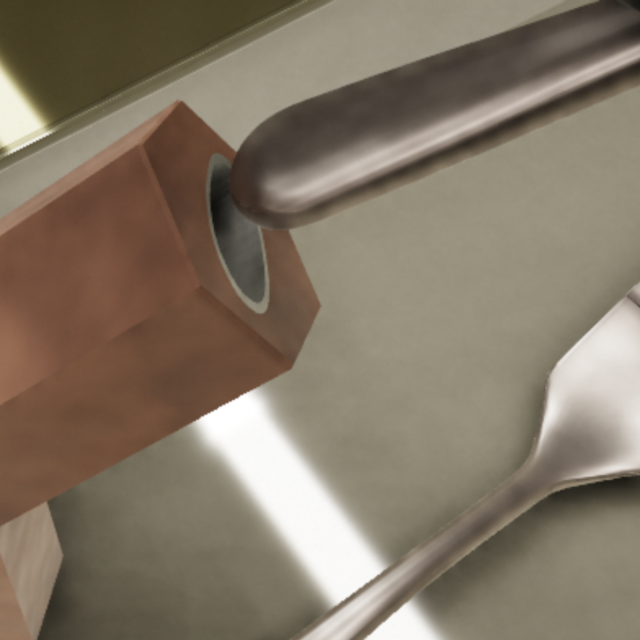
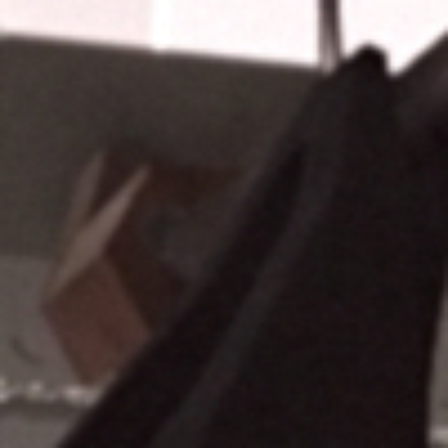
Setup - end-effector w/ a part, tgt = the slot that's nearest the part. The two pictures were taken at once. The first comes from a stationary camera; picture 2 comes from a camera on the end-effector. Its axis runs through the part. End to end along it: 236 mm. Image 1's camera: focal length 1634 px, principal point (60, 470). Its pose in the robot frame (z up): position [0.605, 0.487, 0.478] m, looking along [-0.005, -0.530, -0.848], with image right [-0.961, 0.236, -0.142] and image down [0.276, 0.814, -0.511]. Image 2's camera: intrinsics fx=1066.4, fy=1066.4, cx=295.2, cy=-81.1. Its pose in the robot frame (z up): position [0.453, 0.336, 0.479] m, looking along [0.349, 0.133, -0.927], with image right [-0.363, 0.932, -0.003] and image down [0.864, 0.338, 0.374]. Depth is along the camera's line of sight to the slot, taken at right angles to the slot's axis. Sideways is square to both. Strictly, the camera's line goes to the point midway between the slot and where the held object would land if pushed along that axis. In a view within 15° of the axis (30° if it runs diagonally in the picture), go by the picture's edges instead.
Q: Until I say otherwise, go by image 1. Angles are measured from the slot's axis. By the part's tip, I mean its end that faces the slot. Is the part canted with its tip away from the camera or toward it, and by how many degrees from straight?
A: Tip toward the camera, 5°
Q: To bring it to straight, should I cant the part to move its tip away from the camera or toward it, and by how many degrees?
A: Tip away from the camera, 5°
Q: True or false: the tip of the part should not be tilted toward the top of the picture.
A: True
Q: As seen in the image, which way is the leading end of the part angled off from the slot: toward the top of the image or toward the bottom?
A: top
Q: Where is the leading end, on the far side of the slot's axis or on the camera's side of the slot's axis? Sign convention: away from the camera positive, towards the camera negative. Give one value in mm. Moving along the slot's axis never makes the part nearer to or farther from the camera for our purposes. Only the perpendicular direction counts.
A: -2.5
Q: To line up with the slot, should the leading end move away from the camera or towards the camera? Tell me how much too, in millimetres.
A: 2.5 mm away
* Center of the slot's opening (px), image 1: (236, 229)
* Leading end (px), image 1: (230, 191)
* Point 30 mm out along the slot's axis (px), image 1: (458, 95)
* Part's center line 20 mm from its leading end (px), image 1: (393, 126)
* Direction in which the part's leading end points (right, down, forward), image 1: [-0.86, 0.29, 0.42]
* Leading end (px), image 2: (191, 270)
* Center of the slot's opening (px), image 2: (201, 251)
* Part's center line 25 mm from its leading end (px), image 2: (260, 212)
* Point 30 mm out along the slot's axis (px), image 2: (266, 205)
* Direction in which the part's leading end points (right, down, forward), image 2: [-0.50, 0.58, 0.64]
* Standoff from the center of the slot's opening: 2.7 mm
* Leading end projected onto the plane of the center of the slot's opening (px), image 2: (186, 273)
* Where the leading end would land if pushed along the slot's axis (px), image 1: (212, 203)
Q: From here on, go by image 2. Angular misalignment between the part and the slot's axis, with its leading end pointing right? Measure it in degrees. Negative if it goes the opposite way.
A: -7
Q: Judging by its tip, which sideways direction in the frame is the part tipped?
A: Left
